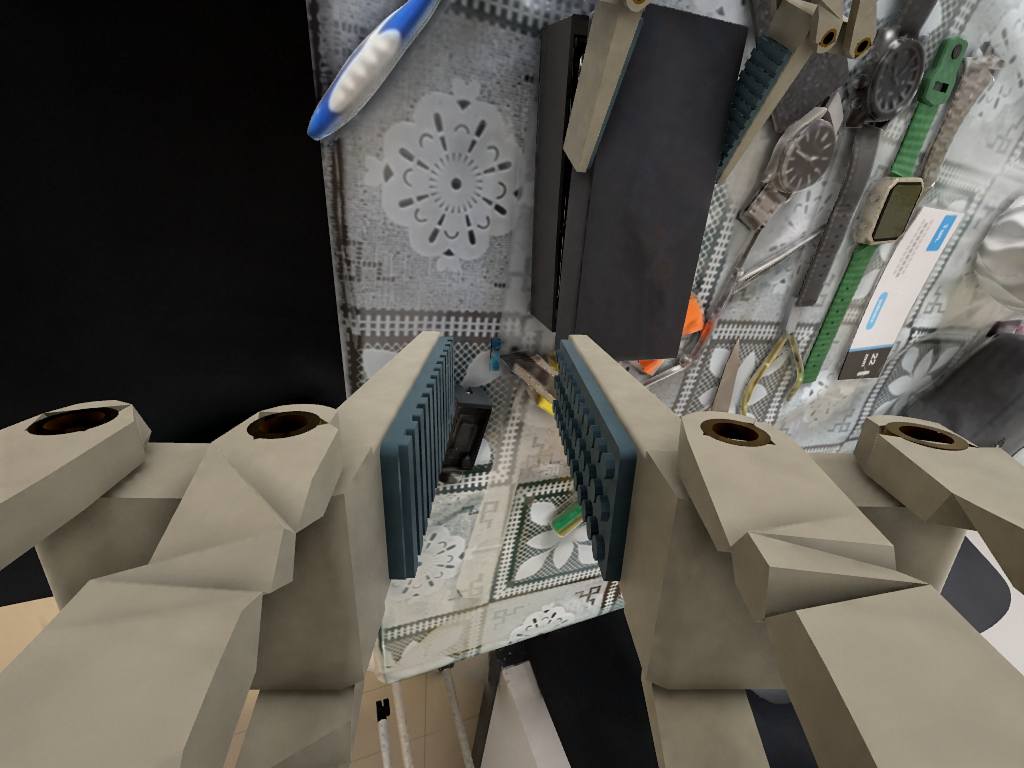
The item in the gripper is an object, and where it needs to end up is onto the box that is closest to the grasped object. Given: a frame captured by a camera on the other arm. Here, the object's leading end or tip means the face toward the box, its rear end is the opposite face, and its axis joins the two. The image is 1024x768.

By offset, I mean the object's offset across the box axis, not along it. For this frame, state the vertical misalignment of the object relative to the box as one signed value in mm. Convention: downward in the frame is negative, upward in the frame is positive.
-3 mm
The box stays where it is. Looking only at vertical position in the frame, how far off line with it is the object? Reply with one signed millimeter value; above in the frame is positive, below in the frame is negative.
-3 mm
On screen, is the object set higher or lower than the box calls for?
lower
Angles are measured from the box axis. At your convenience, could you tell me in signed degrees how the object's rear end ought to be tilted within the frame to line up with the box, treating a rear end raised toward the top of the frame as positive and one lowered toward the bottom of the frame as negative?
-5°
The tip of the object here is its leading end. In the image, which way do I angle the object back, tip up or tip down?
Tip up
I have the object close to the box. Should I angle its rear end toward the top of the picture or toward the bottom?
Bottom
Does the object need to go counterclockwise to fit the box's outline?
Yes
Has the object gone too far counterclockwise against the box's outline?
No
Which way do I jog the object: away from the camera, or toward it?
toward
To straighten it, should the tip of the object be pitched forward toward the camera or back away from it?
The tip should be pitched forward toward the camera.
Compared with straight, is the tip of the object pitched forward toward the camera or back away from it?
The tip is pitched back away from the camera.
